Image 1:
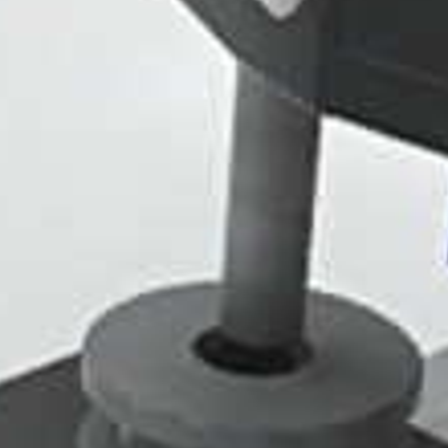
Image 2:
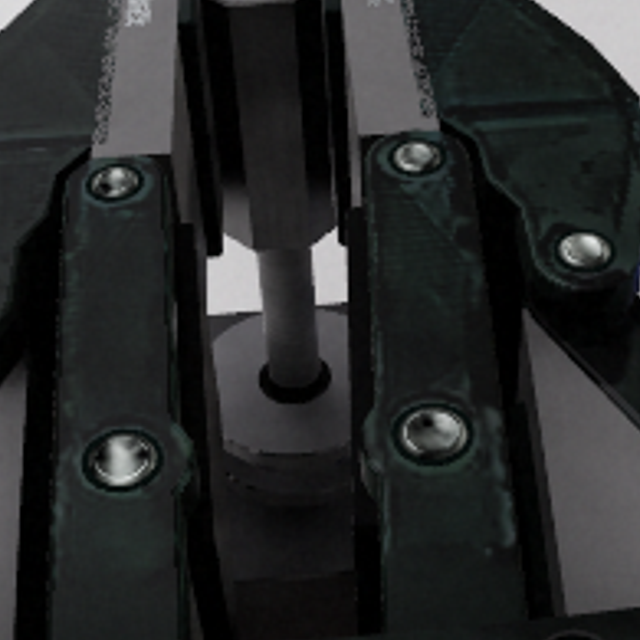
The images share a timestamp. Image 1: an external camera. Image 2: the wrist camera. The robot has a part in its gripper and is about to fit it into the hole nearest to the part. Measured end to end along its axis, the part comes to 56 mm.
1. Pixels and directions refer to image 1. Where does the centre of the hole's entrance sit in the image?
(253, 349)
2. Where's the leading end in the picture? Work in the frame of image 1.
(260, 338)
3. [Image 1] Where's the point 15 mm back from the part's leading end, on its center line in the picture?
(276, 134)
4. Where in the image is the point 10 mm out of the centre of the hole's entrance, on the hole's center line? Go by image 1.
(262, 216)
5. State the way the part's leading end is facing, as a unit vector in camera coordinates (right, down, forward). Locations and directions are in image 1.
[-0.06, 0.87, 0.49]
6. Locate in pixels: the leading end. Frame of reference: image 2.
(294, 374)
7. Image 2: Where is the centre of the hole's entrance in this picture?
(294, 377)
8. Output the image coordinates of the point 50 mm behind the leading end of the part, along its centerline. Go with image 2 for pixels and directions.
(263, 14)
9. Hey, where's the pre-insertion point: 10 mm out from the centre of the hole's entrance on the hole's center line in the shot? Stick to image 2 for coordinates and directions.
(288, 317)
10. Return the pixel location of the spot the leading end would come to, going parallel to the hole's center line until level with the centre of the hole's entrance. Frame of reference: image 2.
(295, 380)
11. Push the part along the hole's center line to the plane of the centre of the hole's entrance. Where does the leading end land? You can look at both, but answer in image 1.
(259, 351)
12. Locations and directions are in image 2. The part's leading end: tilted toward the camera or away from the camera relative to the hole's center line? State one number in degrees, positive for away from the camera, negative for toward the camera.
0
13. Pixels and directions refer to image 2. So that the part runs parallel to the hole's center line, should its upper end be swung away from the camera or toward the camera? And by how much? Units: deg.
0°
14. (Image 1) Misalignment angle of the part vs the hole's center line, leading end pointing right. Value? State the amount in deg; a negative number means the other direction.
0
